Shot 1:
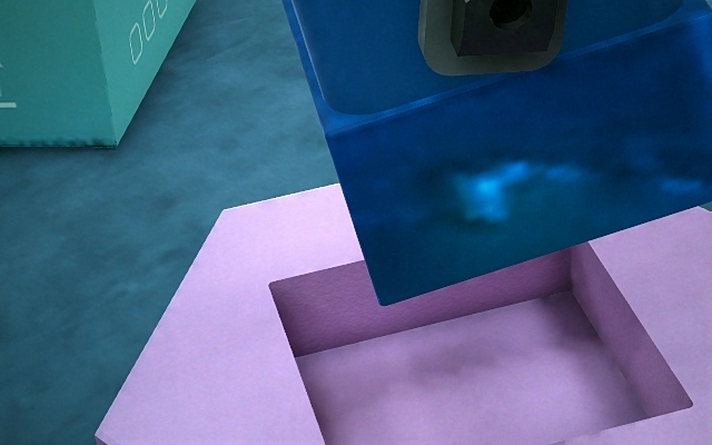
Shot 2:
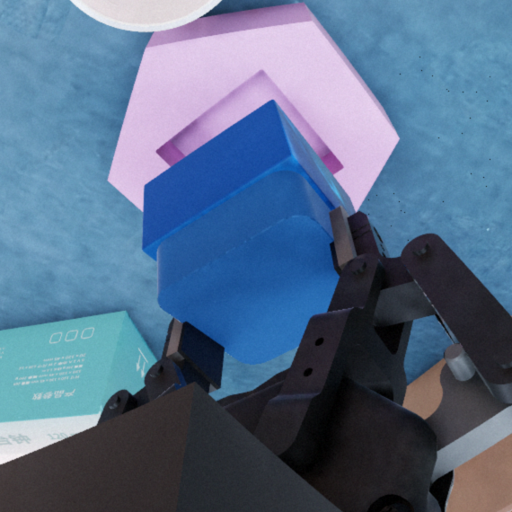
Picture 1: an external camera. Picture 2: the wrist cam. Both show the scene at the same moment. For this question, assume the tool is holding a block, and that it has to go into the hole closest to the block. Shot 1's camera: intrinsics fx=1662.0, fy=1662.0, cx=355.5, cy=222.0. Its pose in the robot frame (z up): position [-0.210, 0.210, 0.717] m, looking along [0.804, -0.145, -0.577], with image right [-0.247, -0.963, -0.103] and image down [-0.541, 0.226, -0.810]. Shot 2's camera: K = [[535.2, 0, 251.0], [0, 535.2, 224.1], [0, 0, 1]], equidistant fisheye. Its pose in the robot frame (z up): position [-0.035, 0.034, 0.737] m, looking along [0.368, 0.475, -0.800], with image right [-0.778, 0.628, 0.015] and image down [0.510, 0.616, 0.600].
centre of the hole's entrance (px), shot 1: (467, 340)
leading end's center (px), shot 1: (511, 147)
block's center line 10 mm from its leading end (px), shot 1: (501, 105)
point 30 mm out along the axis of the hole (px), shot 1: (457, 223)
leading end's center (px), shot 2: (251, 192)
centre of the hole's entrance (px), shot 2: (250, 158)
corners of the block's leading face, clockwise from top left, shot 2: (142, 185), (273, 98), (350, 198), (234, 266)
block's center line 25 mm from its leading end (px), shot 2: (259, 232)
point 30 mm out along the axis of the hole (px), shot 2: (251, 190)
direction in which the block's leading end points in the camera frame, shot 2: [-0.13, -0.67, 0.73]
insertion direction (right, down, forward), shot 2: [-0.02, -0.60, 0.80]
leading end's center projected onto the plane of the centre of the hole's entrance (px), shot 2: (249, 138)
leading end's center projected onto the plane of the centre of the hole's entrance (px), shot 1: (523, 350)
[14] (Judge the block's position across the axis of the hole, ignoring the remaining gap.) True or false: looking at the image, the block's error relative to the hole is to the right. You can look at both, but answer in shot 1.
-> True
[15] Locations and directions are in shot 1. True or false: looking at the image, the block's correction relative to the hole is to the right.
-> False
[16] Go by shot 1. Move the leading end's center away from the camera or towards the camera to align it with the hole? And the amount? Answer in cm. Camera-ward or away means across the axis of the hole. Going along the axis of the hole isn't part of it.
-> 0.43 cm away
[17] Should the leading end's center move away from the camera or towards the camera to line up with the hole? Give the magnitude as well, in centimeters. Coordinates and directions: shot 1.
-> 0.43 cm away
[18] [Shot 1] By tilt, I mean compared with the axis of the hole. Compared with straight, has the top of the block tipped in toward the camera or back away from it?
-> It has tipped 4 degrees in toward the camera.
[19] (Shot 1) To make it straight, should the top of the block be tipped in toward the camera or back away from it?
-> It should be tipped 4 degrees back away from the camera.
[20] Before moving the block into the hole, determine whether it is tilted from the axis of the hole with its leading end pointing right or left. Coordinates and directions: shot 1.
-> right
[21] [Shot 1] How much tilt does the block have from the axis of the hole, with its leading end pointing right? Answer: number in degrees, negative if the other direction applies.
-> +8
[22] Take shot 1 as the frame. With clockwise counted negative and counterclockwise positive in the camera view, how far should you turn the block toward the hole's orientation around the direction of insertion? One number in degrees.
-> +4°
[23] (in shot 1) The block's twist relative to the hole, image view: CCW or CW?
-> CW
